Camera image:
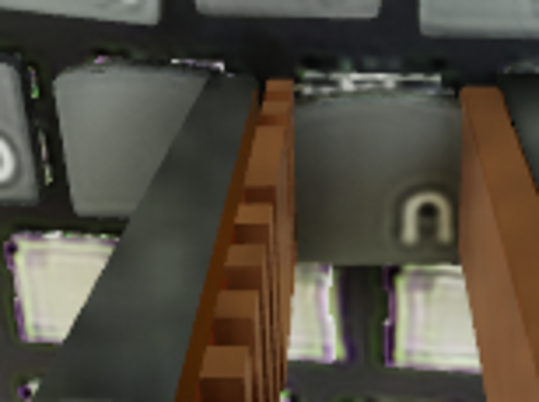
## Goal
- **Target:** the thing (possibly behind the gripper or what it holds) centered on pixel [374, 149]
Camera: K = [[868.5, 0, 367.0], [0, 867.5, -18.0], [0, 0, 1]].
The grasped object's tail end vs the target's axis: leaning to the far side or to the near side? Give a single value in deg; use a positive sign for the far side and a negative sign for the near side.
-3.0
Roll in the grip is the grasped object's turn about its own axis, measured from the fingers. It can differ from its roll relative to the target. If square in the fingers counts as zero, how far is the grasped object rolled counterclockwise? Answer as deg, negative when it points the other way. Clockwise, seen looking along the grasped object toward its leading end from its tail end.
-1.3
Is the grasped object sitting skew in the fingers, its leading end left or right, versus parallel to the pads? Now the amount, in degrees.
Unclear from this view: somewhere between 11.0 degrees left and 22.0 degrees right. I'd look again from closer, or from another side.
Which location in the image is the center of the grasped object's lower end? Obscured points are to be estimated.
[376, 172]
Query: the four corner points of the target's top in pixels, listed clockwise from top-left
[292, 77], [454, 81], [453, 218], [299, 211]
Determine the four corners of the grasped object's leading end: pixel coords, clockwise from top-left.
[283, 87], [473, 89], [464, 252], [285, 251]
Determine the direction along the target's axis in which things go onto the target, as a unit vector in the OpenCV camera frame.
[0.11, -0.33, 0.94]
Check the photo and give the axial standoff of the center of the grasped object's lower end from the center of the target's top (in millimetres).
4 mm
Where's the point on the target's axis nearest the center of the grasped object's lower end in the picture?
[369, 171]
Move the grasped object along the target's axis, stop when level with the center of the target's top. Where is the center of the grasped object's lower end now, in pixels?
[381, 150]
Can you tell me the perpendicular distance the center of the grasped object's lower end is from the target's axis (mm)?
1 mm
